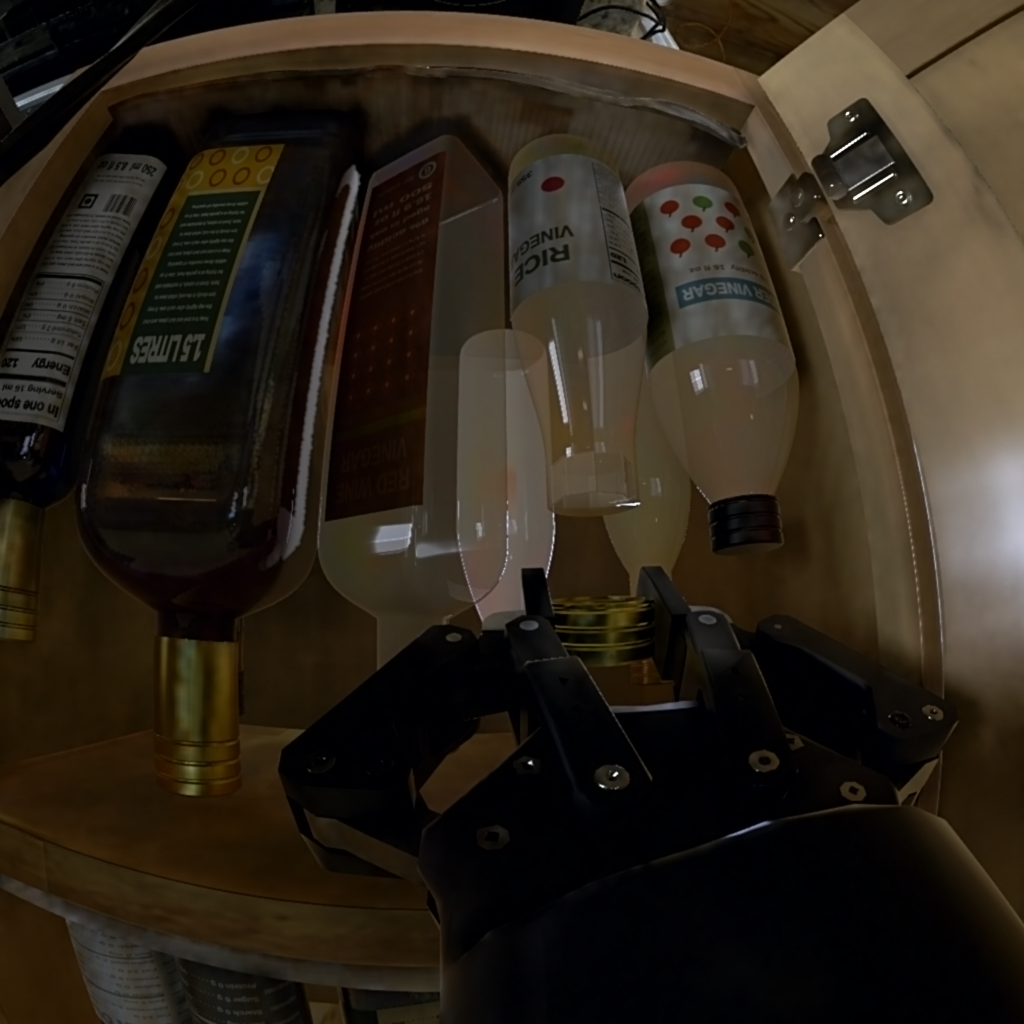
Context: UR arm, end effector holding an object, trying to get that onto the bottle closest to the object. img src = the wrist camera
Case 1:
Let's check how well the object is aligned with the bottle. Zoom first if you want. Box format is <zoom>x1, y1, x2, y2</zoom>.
<zoom>490, 410, 810, 730</zoom>
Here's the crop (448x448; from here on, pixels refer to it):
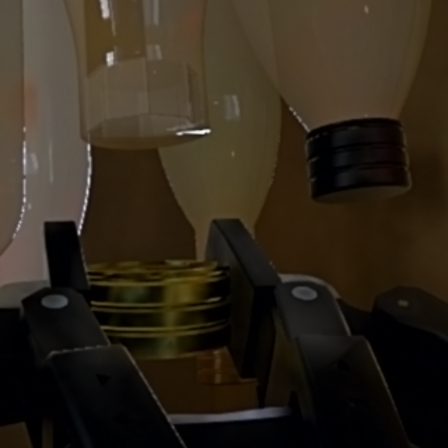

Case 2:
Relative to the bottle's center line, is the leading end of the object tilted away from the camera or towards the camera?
Towards

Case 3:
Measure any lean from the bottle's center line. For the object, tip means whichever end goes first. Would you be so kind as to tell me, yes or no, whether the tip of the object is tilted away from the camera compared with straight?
No

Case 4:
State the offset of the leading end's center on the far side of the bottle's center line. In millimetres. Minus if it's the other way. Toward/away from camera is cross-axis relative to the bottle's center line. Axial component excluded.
-15

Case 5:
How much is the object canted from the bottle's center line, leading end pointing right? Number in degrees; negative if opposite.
1
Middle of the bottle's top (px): (145, 133)
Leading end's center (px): (152, 265)
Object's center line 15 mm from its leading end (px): (152, 333)
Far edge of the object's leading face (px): (152, 261)
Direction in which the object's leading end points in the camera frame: [-0.02, -0.99, 0.11]
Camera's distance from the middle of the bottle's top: 18.1 cm
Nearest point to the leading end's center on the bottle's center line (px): (151, 270)
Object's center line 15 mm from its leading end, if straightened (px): (154, 334)
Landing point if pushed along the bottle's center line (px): (144, 117)
